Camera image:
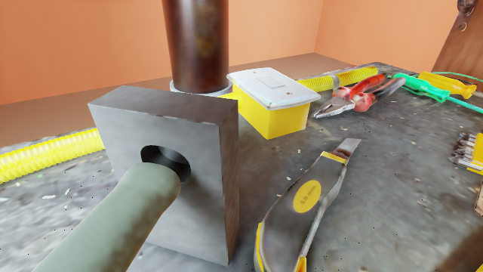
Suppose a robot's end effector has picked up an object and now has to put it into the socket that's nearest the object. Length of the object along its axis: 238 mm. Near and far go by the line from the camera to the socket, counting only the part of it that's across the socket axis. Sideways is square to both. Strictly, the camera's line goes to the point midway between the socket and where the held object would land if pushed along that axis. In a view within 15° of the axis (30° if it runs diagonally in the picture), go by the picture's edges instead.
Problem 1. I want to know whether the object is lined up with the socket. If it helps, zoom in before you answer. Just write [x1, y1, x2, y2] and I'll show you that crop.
[60, 82, 250, 272]
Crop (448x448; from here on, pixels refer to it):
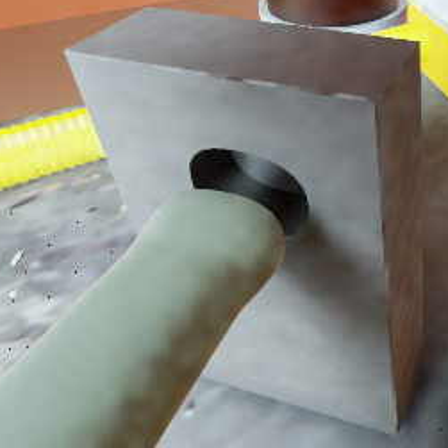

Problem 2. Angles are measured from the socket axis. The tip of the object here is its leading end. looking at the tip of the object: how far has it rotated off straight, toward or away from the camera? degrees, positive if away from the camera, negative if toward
+7°

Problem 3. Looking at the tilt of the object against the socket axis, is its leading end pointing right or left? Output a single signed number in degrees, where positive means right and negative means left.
-1

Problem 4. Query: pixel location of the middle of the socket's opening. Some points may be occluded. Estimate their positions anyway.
(248, 193)

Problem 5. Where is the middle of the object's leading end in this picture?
(230, 225)

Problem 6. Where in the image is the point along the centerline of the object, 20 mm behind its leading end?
(172, 297)

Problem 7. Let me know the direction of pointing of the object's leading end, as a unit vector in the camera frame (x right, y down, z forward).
[0.20, -0.47, 0.86]

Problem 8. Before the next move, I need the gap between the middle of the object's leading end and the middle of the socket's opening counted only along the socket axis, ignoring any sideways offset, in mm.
8.9 mm

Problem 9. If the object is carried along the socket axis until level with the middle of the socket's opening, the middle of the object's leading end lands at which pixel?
(253, 198)
